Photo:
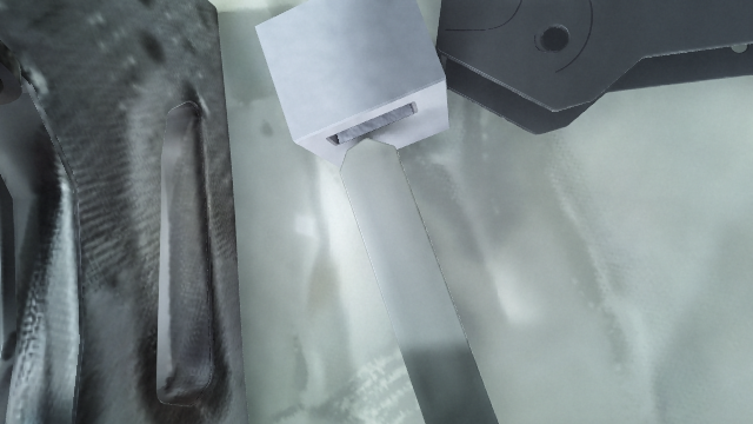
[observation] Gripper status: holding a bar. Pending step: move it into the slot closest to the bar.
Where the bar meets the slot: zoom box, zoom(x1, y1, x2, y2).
zoom(180, 50, 520, 390)
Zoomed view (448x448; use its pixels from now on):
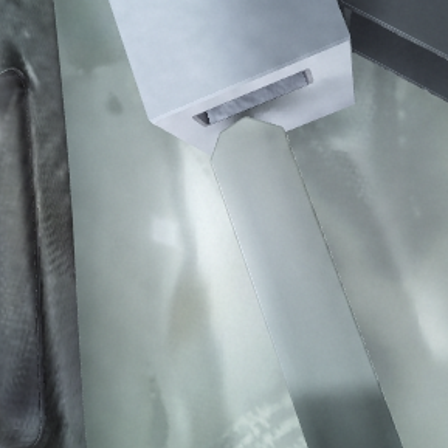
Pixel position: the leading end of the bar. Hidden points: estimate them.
[237, 121]
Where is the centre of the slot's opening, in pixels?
[253, 99]
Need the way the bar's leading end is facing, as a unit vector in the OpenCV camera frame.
[-0.32, -0.93, 0.15]
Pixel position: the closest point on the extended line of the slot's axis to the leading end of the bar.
[256, 107]
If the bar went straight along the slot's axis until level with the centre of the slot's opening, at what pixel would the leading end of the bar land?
[234, 113]
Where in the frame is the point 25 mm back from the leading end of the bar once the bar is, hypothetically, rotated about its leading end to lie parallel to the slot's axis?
[282, 248]
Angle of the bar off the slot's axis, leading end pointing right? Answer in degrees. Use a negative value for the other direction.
0
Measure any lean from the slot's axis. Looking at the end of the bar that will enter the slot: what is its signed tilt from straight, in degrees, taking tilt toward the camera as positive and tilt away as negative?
-2°
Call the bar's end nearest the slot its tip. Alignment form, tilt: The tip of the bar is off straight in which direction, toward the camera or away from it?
The tip is off straight by 2° away from the camera.
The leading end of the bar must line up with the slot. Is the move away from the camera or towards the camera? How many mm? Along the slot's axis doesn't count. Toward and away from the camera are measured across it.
3.6 mm towards
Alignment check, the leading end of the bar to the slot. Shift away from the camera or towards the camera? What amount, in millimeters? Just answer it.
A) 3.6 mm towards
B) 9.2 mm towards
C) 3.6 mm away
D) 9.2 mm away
A
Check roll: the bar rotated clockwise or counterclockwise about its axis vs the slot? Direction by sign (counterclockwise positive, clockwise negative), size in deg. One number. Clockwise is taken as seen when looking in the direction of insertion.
-1
